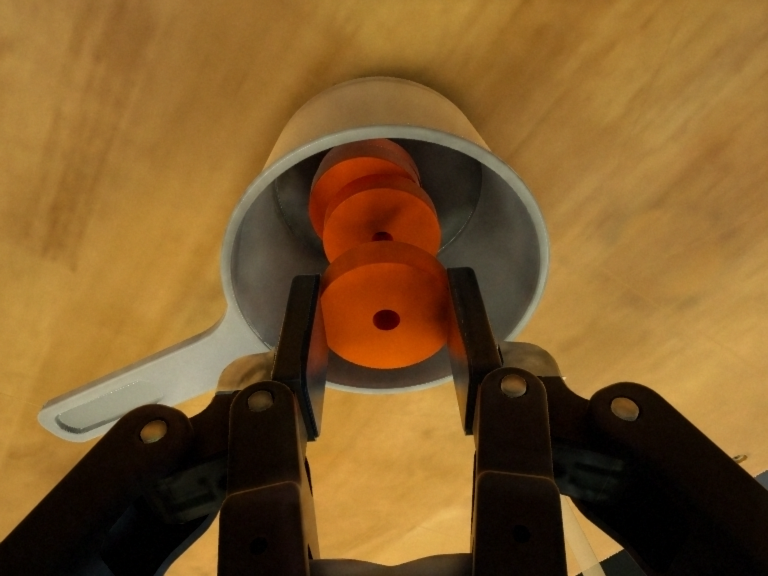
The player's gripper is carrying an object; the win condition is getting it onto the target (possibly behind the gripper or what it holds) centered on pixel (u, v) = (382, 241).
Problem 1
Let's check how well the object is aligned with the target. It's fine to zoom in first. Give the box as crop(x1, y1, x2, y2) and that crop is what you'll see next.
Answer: crop(210, 120, 490, 400)
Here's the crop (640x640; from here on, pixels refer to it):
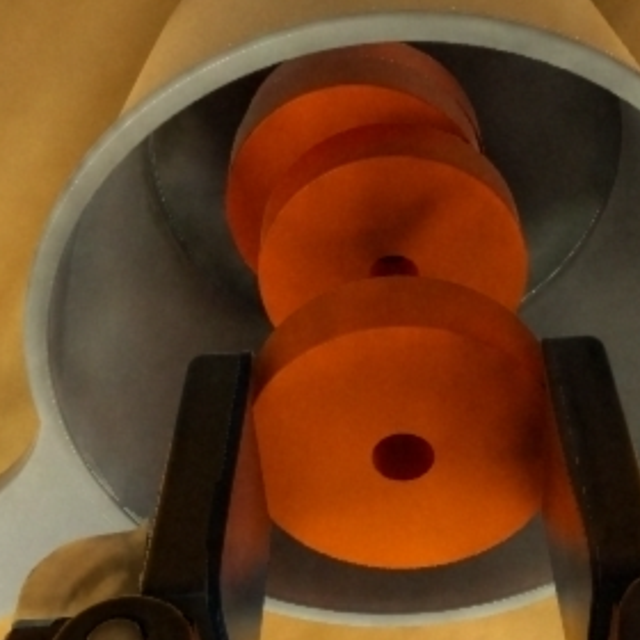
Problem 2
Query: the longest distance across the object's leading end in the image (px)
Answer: 304 px
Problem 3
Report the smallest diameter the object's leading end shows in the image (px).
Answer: 238 px
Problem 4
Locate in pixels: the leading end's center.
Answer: [401, 402]
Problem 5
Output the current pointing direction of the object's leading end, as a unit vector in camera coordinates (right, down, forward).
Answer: [-0.01, -0.61, 0.79]
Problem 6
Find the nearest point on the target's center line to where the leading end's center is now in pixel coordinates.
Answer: [402, 389]
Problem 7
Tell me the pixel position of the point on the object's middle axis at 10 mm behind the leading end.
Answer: [403, 457]
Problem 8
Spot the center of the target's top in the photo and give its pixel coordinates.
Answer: [393, 278]
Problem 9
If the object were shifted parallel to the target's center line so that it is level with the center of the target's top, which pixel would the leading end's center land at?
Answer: [392, 290]
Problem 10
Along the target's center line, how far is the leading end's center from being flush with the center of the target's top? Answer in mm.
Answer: 24.6 mm
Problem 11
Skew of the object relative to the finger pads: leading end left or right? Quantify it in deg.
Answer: 0 degrees
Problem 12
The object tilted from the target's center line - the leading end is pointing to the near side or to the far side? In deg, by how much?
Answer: 0 degrees
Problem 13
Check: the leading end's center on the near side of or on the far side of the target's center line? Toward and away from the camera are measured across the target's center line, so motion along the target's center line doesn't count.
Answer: far side
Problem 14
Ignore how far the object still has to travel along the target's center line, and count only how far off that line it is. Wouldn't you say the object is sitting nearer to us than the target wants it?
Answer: No
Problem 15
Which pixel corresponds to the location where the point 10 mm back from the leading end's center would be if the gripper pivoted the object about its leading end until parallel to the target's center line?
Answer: [405, 457]
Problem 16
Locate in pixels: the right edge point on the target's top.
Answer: [529, 268]
